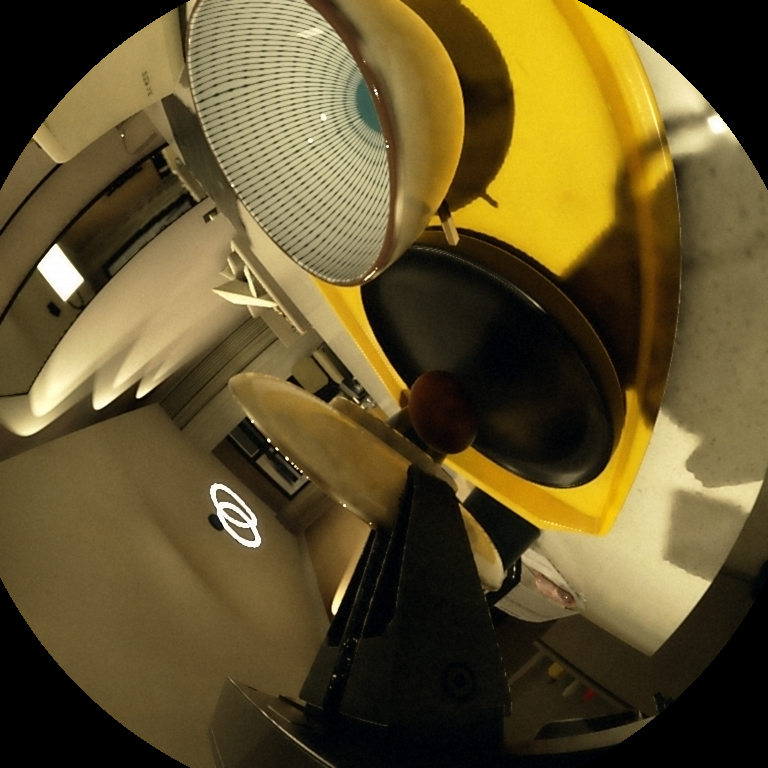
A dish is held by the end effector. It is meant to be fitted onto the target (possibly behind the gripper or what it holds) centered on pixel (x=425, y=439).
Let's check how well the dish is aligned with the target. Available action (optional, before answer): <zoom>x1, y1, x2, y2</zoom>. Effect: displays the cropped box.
<zoom>300, 360, 470, 530</zoom>
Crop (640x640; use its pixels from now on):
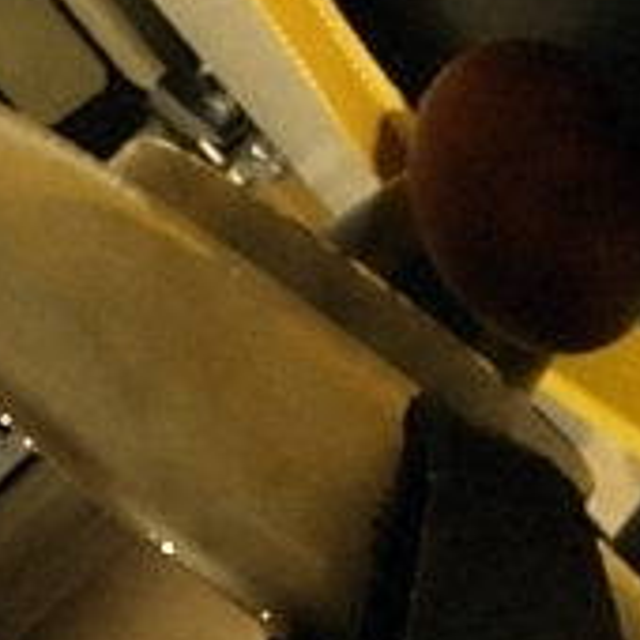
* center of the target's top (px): (470, 297)
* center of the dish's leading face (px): (363, 320)
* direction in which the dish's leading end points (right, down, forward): [0.61, -0.75, 0.25]
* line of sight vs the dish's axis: 83.3 deg
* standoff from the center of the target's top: 17.2 mm
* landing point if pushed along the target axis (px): (442, 242)
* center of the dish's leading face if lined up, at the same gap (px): (398, 370)
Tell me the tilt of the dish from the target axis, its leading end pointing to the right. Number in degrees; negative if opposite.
-7.8
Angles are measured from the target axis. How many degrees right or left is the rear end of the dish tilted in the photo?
7.8° right.
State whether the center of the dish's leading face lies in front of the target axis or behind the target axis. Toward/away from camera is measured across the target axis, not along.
in front
